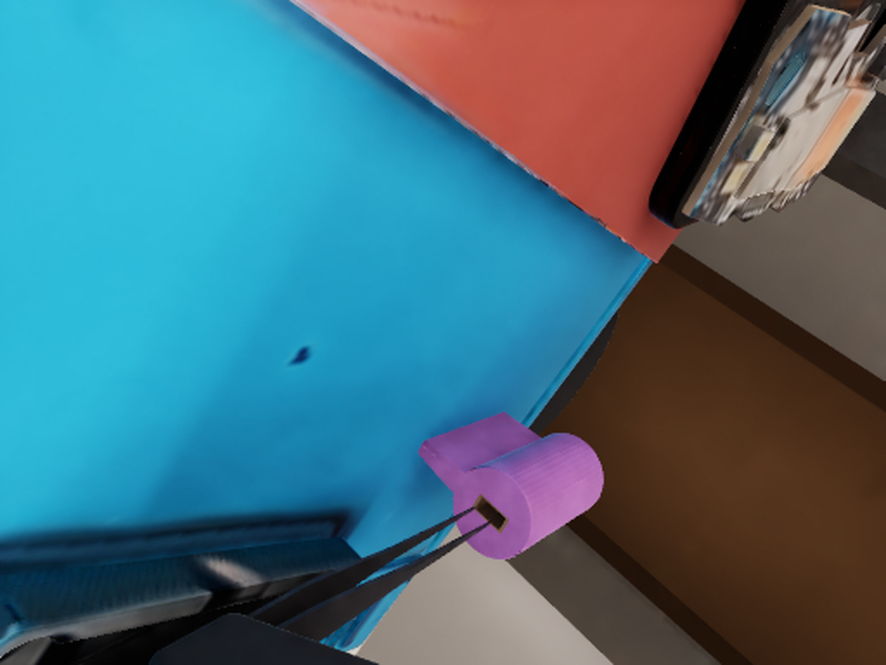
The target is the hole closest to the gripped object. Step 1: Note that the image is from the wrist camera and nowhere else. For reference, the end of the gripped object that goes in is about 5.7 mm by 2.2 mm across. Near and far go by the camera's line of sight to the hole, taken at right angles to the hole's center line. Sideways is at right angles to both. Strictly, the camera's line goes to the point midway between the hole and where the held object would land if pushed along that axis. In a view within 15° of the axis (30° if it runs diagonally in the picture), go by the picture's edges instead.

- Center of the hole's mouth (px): (490, 513)
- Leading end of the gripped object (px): (482, 514)
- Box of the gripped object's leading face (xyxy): [472, 505, 493, 523]
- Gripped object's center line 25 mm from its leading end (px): (402, 561)
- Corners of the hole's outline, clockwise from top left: (482, 496), (506, 518), (498, 530), (475, 508)
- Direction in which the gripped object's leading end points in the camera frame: [0.62, -0.17, 0.76]
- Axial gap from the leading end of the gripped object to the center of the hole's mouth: 3.1 mm
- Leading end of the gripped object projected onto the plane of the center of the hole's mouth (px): (491, 510)
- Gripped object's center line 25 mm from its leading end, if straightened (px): (407, 555)

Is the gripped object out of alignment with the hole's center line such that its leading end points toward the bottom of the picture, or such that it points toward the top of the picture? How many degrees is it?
1.4° up

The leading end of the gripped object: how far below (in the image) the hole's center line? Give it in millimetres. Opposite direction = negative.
-0.5

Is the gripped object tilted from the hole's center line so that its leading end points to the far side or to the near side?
Near side

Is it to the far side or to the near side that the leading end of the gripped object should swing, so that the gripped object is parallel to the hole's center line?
Far side
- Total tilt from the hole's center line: 4.3°
